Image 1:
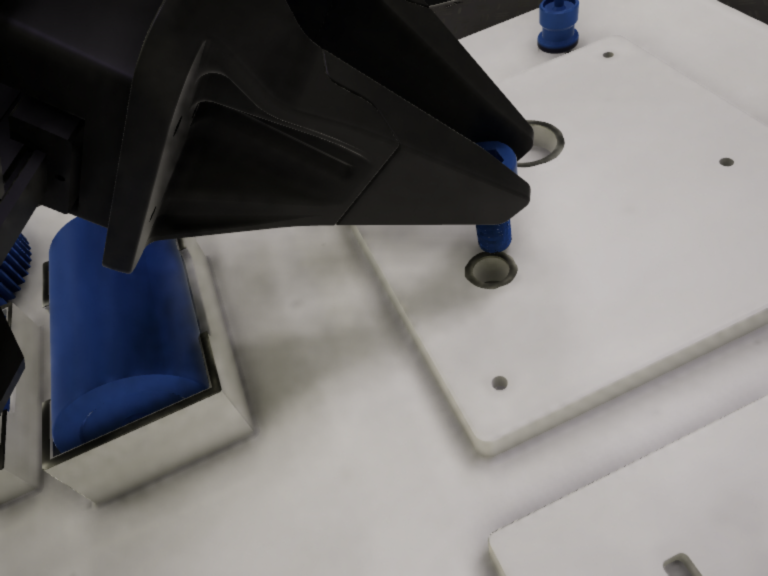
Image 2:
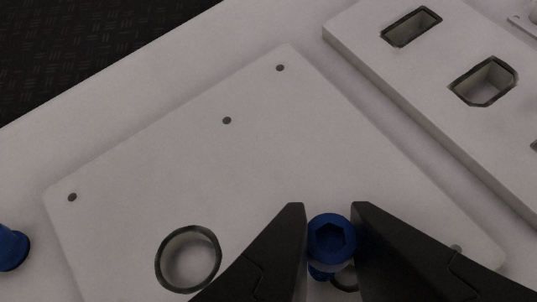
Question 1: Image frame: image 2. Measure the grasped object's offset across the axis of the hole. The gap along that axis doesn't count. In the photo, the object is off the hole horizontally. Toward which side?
The left side
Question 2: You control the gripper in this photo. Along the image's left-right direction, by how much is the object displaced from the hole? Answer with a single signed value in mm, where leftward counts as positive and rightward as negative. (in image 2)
+7 mm
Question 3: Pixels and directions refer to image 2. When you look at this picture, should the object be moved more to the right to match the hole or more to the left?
right
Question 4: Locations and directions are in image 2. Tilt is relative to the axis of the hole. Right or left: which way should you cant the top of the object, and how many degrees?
Left, 6.5 degrees
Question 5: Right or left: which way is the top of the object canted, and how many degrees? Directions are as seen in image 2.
Right, 6.5 degrees
